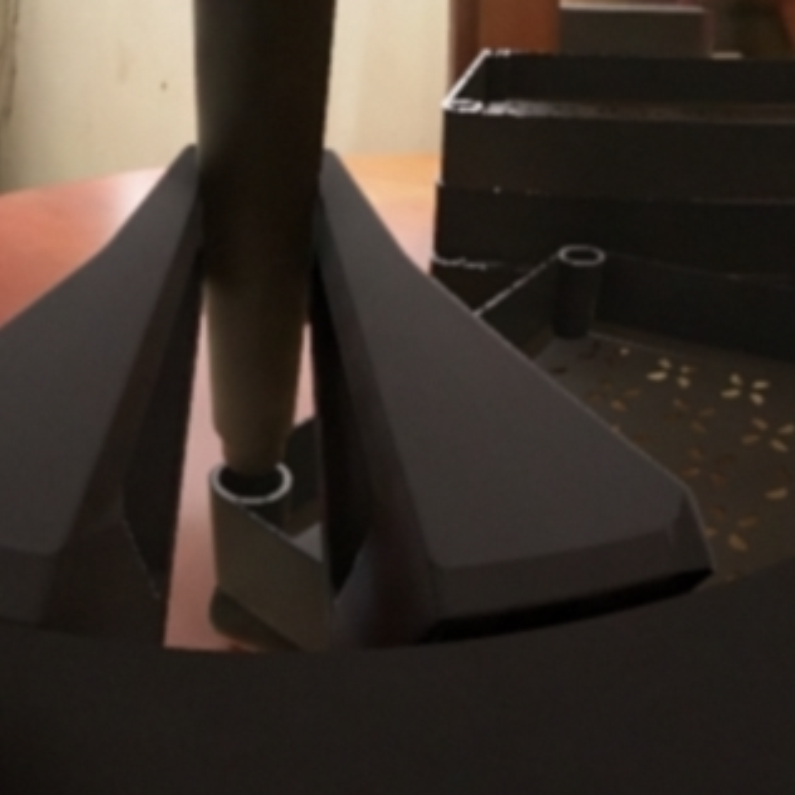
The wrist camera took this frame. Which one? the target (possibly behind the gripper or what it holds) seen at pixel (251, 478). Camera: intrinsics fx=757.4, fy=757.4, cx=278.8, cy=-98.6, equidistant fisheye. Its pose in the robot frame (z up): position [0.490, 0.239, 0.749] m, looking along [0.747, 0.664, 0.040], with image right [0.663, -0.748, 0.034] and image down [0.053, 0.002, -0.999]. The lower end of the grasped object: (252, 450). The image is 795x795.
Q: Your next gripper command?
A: Swing the grasped object's back end 26 degrees away from the camera, pivoting on its lower end. Shift the grasped object 2.7 mm toward the camera. Then push it straight in.
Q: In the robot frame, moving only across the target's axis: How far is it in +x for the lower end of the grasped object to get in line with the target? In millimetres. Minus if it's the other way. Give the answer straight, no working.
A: -2.2
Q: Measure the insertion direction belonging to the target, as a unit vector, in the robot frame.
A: [0.00, 0.00, -1.00]
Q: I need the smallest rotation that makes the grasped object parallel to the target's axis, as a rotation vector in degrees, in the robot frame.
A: [-18, 19, 0]
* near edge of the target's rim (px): (250, 498)
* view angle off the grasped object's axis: 25 degrees
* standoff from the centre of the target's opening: 6.3 mm
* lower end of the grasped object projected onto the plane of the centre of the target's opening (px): (252, 471)
